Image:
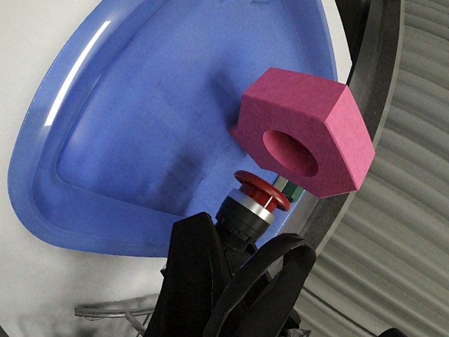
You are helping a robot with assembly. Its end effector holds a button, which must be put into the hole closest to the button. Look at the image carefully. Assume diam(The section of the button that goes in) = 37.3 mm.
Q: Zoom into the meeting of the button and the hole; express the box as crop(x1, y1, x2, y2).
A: crop(180, 90, 360, 270)
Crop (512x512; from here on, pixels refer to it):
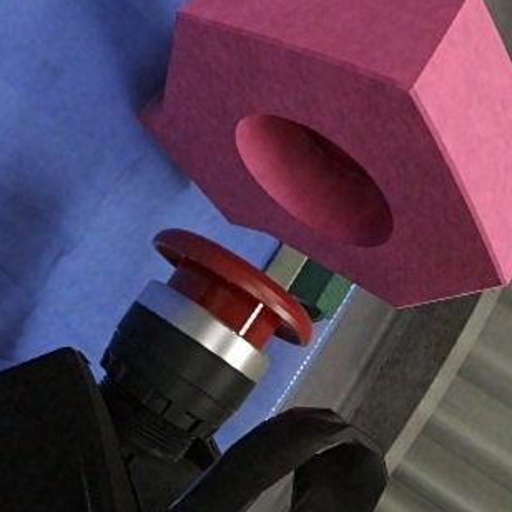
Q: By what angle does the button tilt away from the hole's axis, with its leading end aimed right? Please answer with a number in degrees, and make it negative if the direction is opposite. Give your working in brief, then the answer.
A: Leading end at [245, 269]
30 mm back along its center line: [158, 395]
If it were straight, that would be at [148, 388]
The difference has a component of 11.6 px right
At about 5.16 px/mm, that's 11.6 / 5.16 = 2.2 mm
Its back end leans asin(2.2 / 30) = 4° that way, so its leading end points left
=> -4
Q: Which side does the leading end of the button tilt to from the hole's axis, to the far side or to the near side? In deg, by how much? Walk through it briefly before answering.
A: If it were straight, the button would be seen about 76° from end-on
It's seen about 80° from end-on
Its back end leans 80 - 76 = 4° to the far side, so its leading end points to the near side
=> Near side, 4 deg
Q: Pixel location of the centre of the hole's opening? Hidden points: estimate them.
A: [311, 185]
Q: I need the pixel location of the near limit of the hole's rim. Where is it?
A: [339, 146]
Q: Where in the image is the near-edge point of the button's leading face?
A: [255, 257]
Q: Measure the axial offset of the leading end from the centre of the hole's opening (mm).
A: 23.3 mm
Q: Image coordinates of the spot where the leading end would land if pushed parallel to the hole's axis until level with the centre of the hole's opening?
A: [310, 184]
